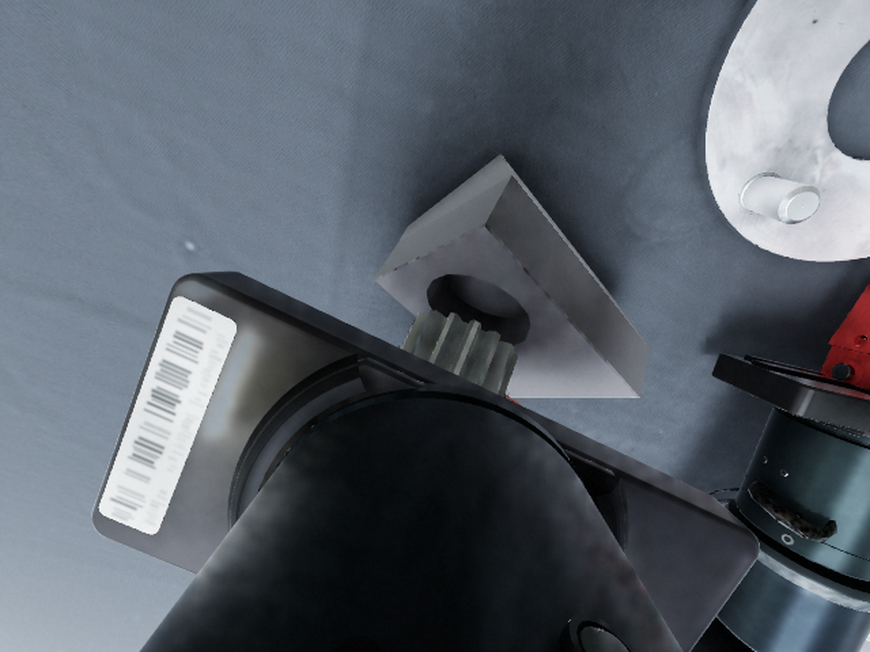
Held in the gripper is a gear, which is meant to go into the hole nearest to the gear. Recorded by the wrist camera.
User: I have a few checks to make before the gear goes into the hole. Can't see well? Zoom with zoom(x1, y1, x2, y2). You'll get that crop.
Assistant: zoom(370, 220, 570, 420)
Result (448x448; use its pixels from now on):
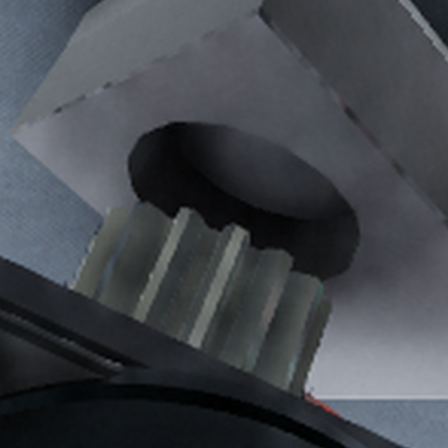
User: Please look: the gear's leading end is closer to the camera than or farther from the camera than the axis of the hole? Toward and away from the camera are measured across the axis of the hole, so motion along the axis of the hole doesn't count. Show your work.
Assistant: Leading end at (213, 267), hole at (239, 209)
Gap along the axis ≈ 9.7 mm
Pushed straight in, it lands at (234, 223)
Its miss has a component of 14.9 px farther from the camera
Scale that way ≈ 2.97 px/mm
Offset = 14.9 / 2.97 = 5.0 mm
Final answer: farther
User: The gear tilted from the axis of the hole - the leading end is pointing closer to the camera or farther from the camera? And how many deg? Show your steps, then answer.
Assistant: Leading end at (213, 267)
10 mm back along its center line: (192, 318)
If it were straight, that would be at (190, 314)
The difference has a component of 3.1 px farther from the camera
At about 2.44 px/mm, that's 3.1 / 2.44 = 1.3 mm
Its back end leans asin(1.3 / 10) = 7° that way, so its leading end points closer to the camera
Final answer: 7 deg closer
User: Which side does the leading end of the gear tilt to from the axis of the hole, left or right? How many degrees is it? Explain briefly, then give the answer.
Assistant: Leading end at (213, 267)
10 mm back along its center line: (192, 318)
If it were straight, that would be at (190, 314)
The difference has a component of 3.3 px right
At about 5.97 px/mm, that's 3.3 / 5.97 = 0.6 mm
Its back end leans asin(0.6 / 10) = 3° that way, so its leading end points left
Final answer: 3 deg left
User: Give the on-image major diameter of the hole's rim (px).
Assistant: 250
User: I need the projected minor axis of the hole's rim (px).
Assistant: 133
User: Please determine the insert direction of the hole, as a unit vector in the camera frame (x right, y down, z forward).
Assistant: [0.42, -0.78, 0.46]
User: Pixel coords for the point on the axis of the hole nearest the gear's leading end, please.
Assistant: (218, 253)
